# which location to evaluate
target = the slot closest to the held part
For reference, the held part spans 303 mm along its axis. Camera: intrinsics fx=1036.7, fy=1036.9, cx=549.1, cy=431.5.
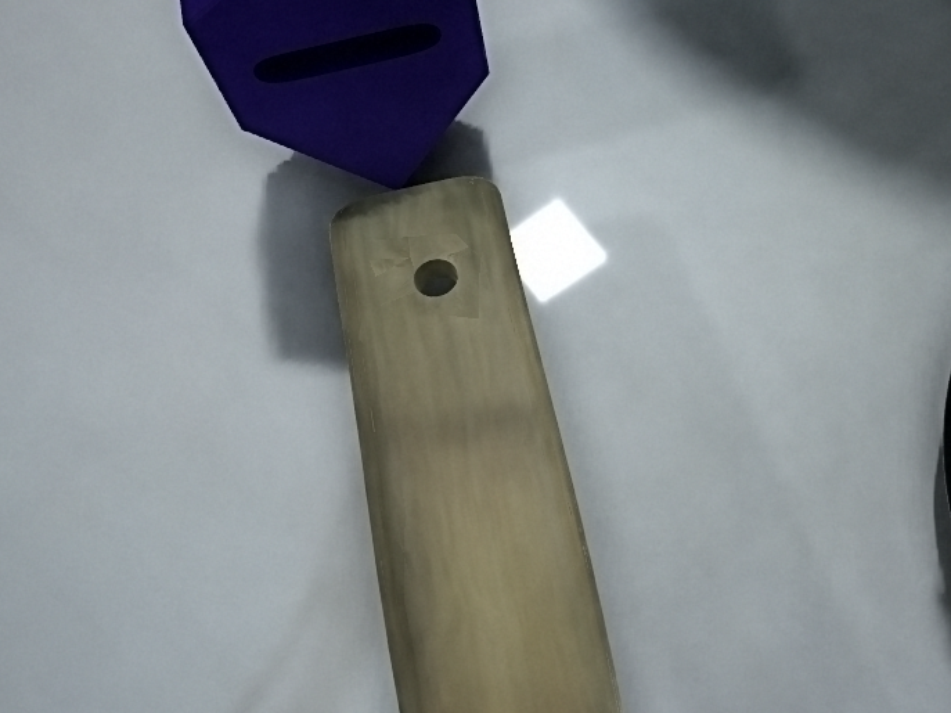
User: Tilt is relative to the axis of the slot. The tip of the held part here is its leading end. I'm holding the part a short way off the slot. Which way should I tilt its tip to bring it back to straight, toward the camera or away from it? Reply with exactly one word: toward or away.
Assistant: toward
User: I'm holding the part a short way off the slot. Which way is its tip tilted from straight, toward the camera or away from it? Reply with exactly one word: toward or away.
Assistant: away
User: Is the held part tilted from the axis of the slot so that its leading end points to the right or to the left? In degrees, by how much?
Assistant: right, 1°
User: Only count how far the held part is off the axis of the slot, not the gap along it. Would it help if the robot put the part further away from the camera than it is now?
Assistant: No
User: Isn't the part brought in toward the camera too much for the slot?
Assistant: No
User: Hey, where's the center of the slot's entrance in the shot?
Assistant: (348, 54)
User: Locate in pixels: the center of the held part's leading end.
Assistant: (412, 197)
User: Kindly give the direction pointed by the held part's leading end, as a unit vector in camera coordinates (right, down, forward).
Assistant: [-0.21, -0.86, 0.46]
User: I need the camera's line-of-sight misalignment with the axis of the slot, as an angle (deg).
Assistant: 48°
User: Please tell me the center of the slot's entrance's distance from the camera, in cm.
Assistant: 16.3 cm
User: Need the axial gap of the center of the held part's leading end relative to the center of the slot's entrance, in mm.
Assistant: 16 mm
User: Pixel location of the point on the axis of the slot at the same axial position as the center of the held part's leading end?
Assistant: (365, 146)
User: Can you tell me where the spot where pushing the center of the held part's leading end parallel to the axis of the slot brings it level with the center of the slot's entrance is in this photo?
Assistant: (394, 110)
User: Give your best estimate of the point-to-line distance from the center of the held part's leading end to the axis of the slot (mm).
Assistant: 15 mm
